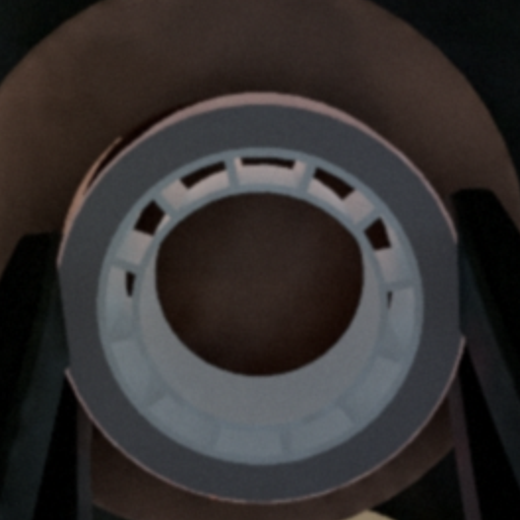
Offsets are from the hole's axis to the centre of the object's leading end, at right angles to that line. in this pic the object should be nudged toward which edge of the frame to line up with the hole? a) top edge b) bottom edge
b
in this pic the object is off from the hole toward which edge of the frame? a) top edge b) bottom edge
a
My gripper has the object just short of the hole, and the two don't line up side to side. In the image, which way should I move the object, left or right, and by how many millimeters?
Left, 3.3 mm
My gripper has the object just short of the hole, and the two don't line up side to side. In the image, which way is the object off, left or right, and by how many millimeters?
Right, 3.3 mm
